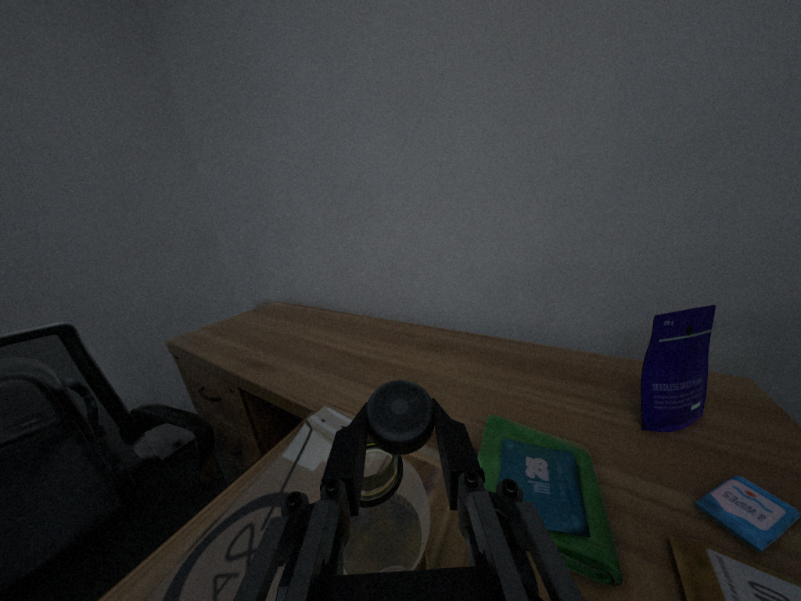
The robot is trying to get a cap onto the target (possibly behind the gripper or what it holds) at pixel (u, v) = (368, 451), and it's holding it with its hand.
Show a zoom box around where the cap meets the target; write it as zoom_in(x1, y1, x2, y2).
zoom_in(290, 330, 480, 520)
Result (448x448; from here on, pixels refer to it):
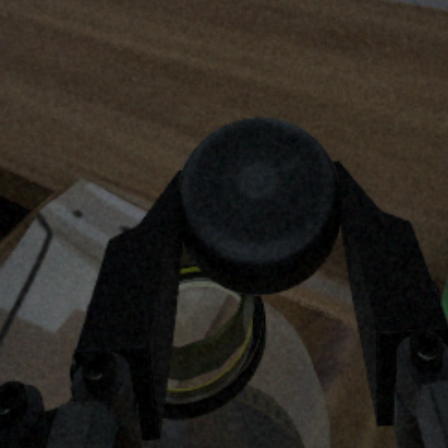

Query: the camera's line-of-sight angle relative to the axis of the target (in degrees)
41 degrees

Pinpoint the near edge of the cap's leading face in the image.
[276, 294]

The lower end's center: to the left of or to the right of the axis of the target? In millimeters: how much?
Right, 21.7 mm

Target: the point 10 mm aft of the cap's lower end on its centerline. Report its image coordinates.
[258, 187]

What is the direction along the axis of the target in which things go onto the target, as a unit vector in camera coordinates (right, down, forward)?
[0.08, 0.94, 0.33]

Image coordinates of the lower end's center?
[260, 209]

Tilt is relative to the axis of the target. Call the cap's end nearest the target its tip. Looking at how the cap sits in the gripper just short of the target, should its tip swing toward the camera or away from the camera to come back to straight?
Its tip should swing 17° toward the camera.

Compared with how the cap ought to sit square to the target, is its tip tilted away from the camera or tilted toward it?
Away from the camera

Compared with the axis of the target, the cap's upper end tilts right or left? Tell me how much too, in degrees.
Left, 1 degree

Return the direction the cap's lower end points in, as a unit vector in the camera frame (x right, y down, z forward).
[0.04, 0.80, 0.59]

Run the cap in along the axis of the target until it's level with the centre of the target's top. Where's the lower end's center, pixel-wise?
[266, 277]
